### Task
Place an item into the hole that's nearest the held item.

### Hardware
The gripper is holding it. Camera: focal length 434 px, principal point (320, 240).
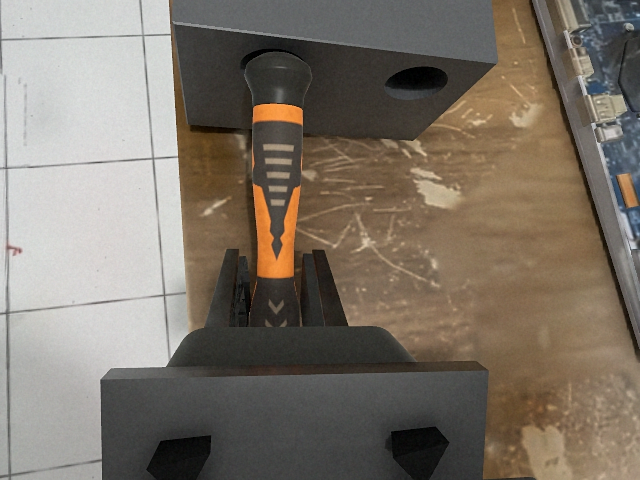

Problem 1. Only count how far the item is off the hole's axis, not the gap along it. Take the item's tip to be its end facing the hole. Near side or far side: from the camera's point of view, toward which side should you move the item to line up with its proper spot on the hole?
Far side
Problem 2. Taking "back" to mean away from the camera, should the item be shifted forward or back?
back
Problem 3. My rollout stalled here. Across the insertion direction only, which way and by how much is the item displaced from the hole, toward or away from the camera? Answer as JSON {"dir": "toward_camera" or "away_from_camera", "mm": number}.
{"dir": "toward_camera", "mm": 9}
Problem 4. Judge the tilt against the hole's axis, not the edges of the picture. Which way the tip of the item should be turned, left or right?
It should be turned to the left.
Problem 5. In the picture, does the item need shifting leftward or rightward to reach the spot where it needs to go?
It needs shifting leftward.
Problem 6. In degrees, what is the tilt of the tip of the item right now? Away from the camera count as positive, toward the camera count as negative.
-14.9°
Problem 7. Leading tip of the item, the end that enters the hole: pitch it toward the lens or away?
Away
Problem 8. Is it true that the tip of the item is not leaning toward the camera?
No
